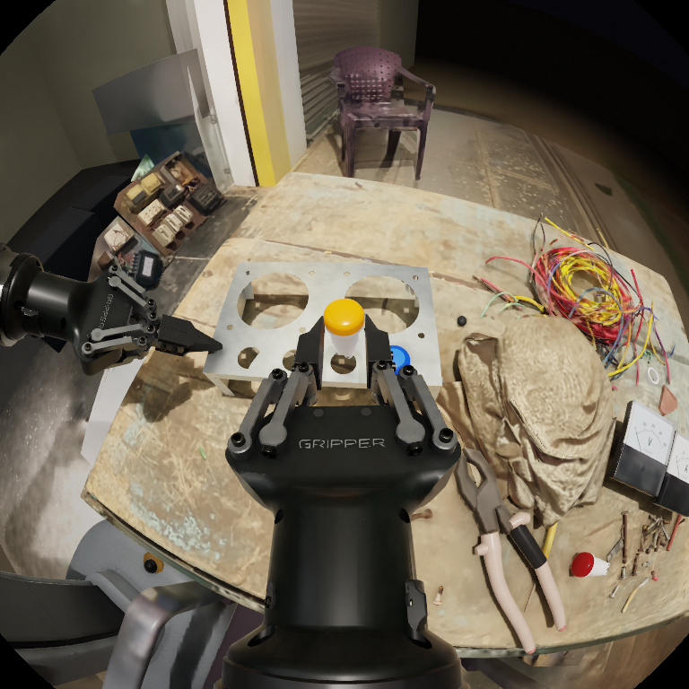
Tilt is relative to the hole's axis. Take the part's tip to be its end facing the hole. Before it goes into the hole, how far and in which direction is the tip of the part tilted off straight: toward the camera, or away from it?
2° toward the camera
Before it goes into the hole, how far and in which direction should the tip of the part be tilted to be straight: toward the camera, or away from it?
2° away from the camera
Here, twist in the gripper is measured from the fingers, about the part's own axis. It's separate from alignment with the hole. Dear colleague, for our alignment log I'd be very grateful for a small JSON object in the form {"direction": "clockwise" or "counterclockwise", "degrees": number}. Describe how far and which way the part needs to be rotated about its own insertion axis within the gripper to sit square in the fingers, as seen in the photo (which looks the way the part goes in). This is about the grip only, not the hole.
{"direction": "counterclockwise", "degrees": 23}
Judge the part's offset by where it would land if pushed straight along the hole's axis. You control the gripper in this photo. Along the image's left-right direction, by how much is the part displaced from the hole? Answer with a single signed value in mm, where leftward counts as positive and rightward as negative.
-1.7 mm
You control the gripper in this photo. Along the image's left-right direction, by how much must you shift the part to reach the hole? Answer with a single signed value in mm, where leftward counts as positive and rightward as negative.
+1.7 mm
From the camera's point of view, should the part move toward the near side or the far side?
Toward the near side.
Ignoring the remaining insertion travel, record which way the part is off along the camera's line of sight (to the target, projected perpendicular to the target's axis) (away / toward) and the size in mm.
Away, 2.0 mm
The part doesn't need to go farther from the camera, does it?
No, it doesn't.
